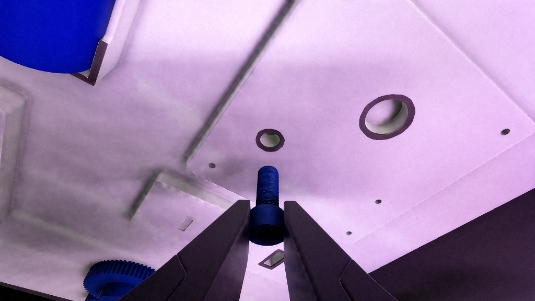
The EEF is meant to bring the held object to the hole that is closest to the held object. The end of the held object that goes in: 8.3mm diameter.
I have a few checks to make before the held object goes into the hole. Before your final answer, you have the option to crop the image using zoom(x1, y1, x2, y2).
zoom(190, 100, 330, 240)
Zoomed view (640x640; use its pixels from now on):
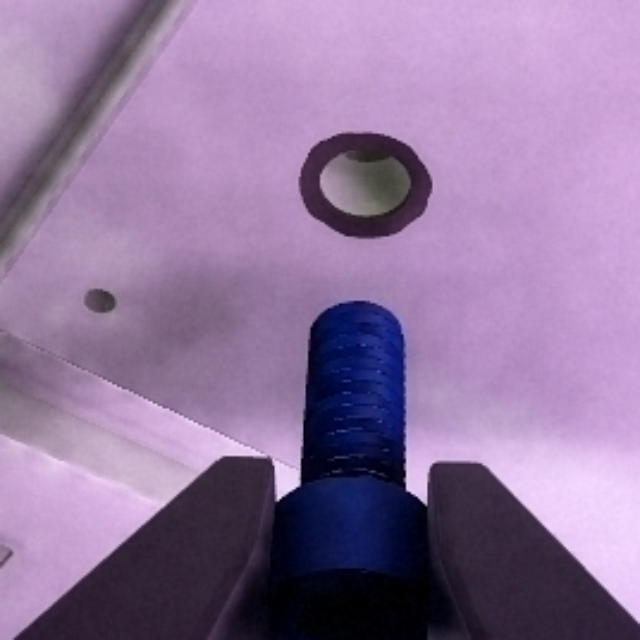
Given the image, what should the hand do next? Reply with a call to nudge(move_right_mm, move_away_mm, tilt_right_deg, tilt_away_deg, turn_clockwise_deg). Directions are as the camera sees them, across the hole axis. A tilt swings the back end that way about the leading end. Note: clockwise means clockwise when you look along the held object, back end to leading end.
nudge(0.1, -2.6, -1, -2, 0)
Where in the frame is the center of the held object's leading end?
(357, 335)
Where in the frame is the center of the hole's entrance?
(365, 186)
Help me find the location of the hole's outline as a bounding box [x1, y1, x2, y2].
[319, 149, 410, 221]
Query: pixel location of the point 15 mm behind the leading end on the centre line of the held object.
(353, 472)
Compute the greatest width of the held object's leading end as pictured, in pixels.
96
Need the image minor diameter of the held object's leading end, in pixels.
66
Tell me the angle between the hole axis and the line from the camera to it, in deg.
37
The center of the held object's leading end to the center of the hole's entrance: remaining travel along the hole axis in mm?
18 mm
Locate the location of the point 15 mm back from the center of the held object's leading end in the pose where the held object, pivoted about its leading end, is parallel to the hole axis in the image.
(351, 469)
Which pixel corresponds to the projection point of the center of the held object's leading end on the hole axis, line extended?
(359, 313)
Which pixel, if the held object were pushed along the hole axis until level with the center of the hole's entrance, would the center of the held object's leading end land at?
(362, 207)
